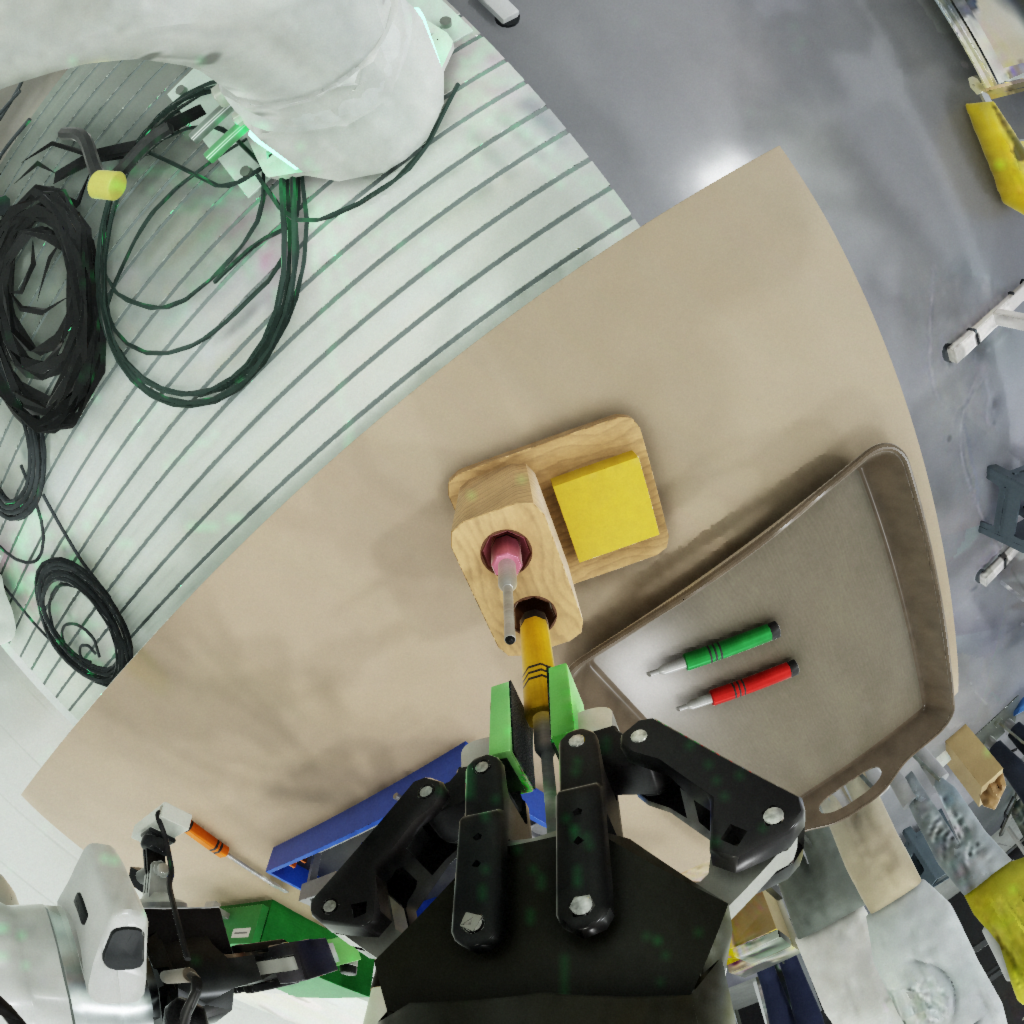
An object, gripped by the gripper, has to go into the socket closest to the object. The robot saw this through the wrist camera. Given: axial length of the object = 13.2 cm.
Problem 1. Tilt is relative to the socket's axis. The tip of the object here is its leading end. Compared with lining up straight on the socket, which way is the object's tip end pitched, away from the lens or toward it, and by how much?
Away from the lens, 4.2°
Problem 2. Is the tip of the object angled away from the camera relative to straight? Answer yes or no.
yes
